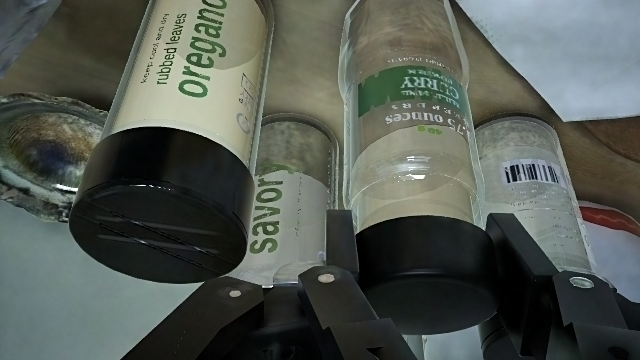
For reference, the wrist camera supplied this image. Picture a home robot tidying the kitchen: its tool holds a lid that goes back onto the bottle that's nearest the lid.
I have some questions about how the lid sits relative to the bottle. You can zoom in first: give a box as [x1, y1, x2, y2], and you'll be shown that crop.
[320, 100, 540, 320]
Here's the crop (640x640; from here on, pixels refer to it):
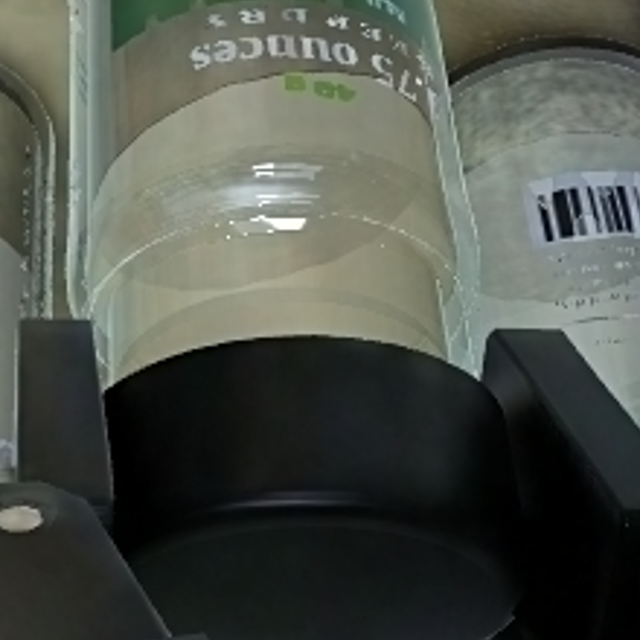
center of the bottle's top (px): x=280, y=405
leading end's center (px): x=285, y=443
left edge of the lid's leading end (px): x=74, y=455
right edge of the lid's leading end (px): x=506, y=431
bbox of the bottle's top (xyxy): [88, 287, 478, 504]
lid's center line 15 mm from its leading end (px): x=296, y=590
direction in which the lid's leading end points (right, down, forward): [0.03, -0.82, 0.57]
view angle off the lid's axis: 62°
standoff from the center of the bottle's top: 4.3 mm
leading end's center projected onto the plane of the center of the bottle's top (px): x=282, y=406
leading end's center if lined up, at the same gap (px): x=284, y=442

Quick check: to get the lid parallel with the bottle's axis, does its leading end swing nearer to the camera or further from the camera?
further

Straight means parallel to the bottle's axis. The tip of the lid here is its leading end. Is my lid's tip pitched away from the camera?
No.

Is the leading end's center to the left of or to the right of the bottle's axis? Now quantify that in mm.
right, 0.2 mm
